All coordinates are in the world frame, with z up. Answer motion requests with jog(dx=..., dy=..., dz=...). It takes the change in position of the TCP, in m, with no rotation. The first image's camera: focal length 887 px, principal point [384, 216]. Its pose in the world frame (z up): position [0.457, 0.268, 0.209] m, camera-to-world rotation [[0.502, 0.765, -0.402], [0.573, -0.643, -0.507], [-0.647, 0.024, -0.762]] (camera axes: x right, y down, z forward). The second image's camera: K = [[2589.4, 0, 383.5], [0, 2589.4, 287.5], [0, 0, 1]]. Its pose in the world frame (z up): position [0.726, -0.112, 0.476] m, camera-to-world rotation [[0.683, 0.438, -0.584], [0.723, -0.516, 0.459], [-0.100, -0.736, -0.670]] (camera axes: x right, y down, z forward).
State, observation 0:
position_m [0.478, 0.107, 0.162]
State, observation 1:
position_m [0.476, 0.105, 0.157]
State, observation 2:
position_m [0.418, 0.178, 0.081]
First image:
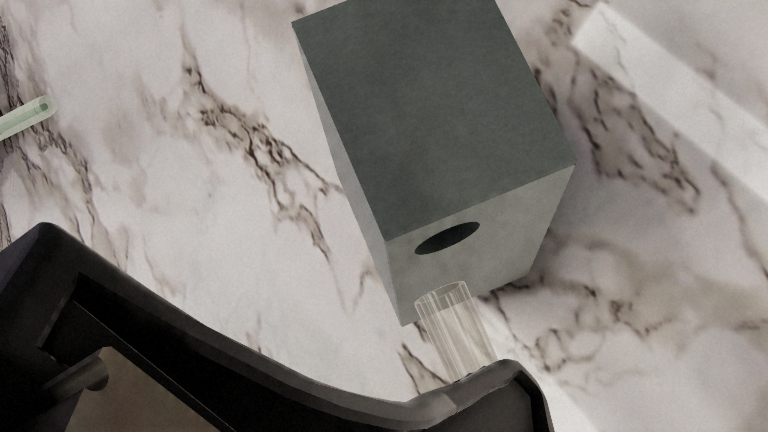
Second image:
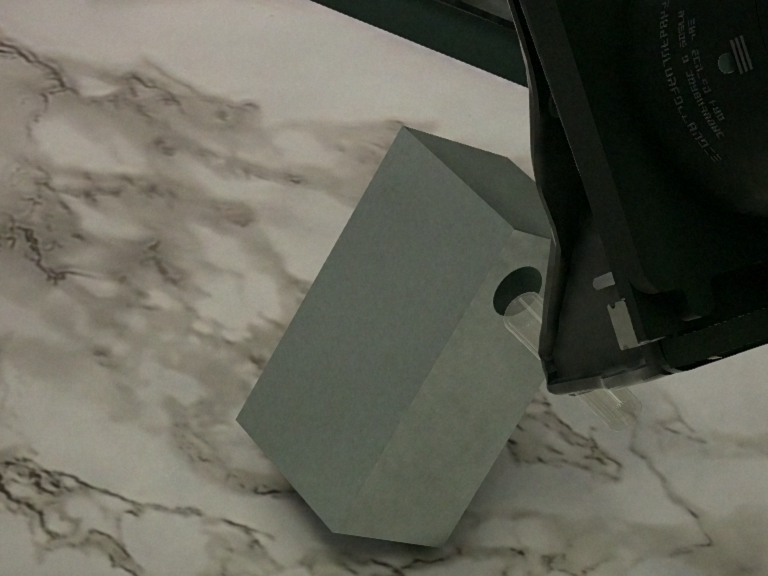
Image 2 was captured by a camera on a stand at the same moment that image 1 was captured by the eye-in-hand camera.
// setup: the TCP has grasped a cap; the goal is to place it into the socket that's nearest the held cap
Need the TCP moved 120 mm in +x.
jog(dx=0.120, dy=0.000, dz=0.000)
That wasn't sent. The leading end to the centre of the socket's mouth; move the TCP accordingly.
jog(dx=-0.008, dy=0.006, dz=-0.003)
